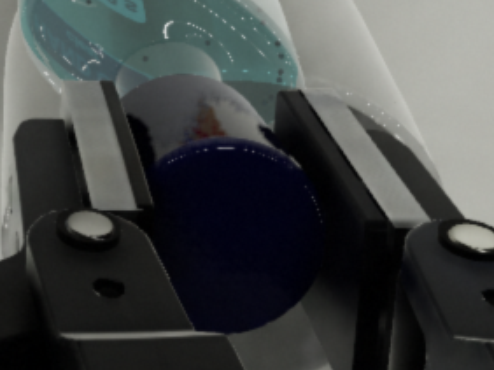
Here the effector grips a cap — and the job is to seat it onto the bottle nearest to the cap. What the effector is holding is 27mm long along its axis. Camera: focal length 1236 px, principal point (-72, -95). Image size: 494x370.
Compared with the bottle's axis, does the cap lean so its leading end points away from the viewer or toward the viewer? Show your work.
Leading end at (180, 156)
20 mm back along its center line: (212, 217)
If it were straight, that would be at (201, 266)
The difference has a component of 39.0 px toward the viewer
At about 6.01 px/mm, that's 39.0 / 6.01 = 6.5 mm
Its back end leans asin(6.5 / 20) = 19° that way, so its leading end points away from the viewer
Answer: Away
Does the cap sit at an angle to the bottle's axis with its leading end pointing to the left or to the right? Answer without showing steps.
Left
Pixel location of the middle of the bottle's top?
(169, 84)
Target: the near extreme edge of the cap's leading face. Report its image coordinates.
(160, 75)
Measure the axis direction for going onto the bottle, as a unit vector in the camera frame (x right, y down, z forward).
[0.05, -0.50, 0.87]
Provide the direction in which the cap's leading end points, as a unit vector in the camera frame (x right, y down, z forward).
[0.01, -0.17, 0.99]
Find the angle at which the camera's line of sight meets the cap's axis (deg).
24
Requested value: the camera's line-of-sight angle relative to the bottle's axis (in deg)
39
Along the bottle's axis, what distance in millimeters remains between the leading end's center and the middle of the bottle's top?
16.1 mm
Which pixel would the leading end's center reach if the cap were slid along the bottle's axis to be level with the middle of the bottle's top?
(166, 84)
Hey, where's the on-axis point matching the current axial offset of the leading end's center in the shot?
(183, 157)
